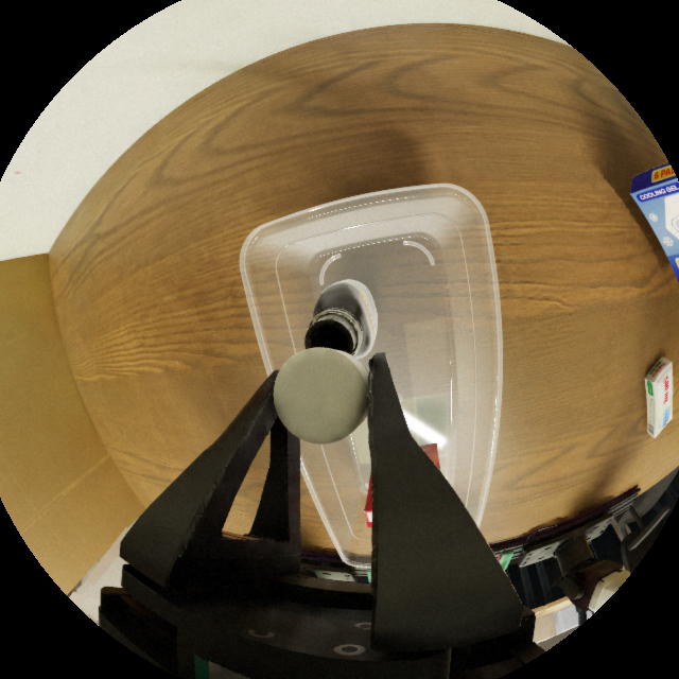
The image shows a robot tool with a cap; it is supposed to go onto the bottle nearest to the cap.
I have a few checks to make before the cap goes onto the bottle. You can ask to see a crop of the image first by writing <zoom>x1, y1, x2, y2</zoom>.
<zoom>250, 290, 420, 460</zoom>
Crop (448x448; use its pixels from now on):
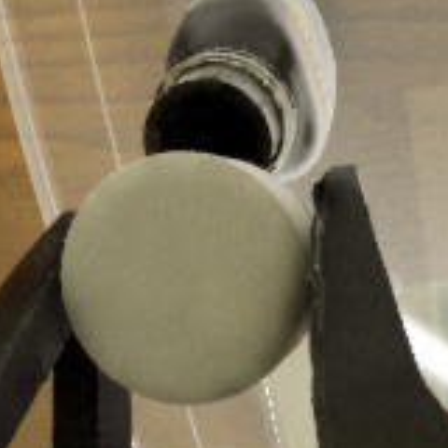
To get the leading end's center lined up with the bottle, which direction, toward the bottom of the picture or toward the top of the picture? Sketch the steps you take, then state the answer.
Leading end at [212, 270], bottle at [205, 144]
Gap along the axis ≈ 38.6 mm
Pushed straight on, it lands at [260, 172]
Its miss has a component of 24.9 px toward the bottom of the picture
Scale that way ≈ 5.18 px/mm
Offset = 24.9 / 5.18 = 4.8 mm
=> up
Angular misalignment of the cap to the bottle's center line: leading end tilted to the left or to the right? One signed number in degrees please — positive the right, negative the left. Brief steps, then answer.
Leading end at [212, 270]
10 mm back along its center line: [189, 276]
If it were straight, that would be at [193, 308]
The difference has a component of 4.5 px to the left
At about 8.36 px/mm, that's 4.5 / 8.36 = 0.5 mm
Its rear end leans asin(0.5 / 10) = 3° that way, so its leading end points to the right
=> 3
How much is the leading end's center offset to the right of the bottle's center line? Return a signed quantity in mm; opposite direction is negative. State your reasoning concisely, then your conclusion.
Leading end at [212, 270], bottle at [205, 144]
Gap along the axis ≈ 38.6 mm
Pushed straight on, it lands at [260, 172]
Its miss has a component of 54.6 px to the right
Scale that way ≈ 5.4 px/mm
Offset = 54.6 / 5.4 = 10.1 mm
=> 10.1
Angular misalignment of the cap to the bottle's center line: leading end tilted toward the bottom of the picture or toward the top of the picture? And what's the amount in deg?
down, 23°
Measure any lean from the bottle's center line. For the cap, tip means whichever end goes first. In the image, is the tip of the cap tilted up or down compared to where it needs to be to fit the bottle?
down
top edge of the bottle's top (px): [204, 78]
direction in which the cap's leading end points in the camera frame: [0.23, 0.12, 0.97]
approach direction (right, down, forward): [0.19, -0.28, 0.94]
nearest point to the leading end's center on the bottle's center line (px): [136, 230]
